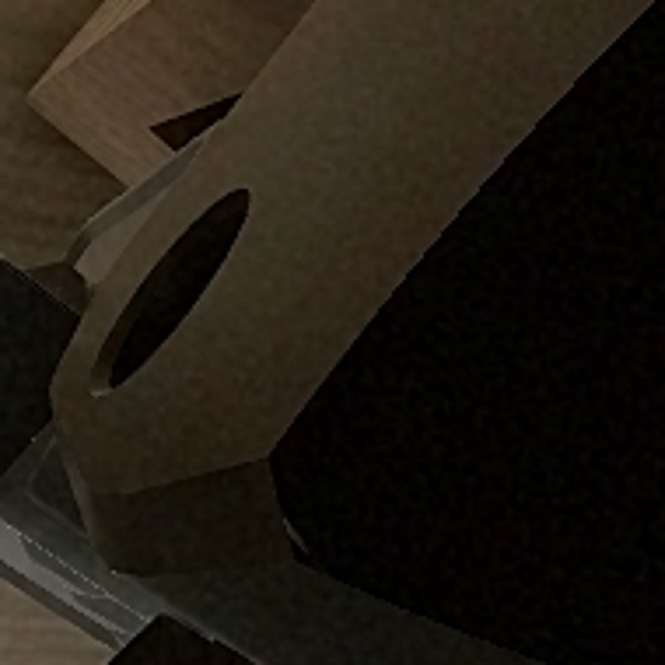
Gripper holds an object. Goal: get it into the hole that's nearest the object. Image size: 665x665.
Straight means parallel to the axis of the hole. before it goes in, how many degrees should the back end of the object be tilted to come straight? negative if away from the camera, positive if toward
-13°

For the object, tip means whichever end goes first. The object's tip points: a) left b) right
a

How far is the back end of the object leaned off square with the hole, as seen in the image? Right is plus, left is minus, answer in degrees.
5°

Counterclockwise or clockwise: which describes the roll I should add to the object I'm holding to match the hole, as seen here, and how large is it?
Clockwise, 2°.
